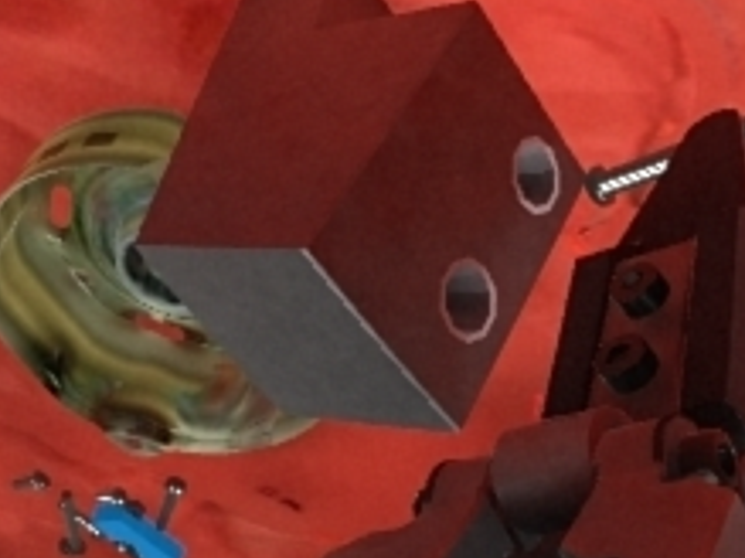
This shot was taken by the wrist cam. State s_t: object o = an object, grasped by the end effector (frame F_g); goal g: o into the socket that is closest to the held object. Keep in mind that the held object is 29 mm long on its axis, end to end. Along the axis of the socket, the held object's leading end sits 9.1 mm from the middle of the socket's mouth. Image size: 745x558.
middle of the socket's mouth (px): x=536, y=175
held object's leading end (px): x=590, y=189
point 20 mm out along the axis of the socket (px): x=654, y=162
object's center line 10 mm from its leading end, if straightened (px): x=651, y=183
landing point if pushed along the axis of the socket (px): x=538, y=194
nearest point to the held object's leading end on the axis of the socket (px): x=587, y=169

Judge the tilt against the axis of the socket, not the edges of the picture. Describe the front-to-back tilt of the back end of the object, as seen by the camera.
Leaning away from the camera

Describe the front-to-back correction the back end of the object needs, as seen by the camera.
Leaning toward the camera

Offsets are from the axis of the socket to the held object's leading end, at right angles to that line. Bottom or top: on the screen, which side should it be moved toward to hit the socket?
top

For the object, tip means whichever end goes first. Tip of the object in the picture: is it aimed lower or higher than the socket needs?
lower

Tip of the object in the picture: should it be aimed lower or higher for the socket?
higher
